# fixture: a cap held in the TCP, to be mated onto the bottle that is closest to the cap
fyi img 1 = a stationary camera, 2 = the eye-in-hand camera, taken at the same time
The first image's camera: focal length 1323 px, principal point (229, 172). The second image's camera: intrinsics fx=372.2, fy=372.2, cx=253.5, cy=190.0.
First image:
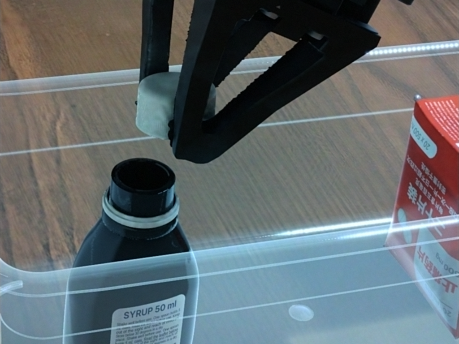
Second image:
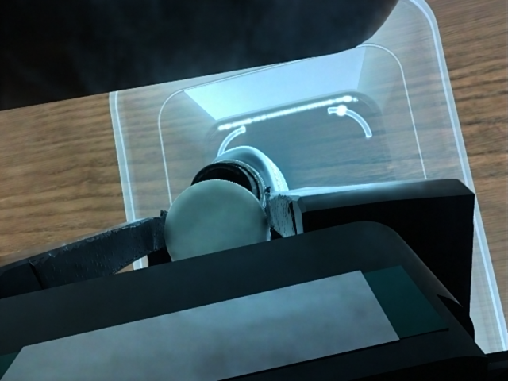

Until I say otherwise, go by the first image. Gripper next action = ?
Swing the cap's back end 3° right and 9° towards the camera, pivoting on its leading end. Move the cap 10 mm left and 8 mm towards the camera. Then slide it straight on.
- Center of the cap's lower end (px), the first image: (175, 124)
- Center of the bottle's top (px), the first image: (143, 174)
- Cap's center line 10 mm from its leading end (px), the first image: (176, 99)
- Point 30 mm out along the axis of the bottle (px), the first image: (150, 107)
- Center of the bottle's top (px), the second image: (219, 194)
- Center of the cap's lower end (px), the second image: (221, 228)
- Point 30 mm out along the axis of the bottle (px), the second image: (191, 192)
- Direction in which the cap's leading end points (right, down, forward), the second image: [0.03, 0.06, 1.00]
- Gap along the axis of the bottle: 19 mm
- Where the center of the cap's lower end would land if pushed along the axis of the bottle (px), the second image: (235, 225)
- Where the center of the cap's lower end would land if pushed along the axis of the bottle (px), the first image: (170, 165)
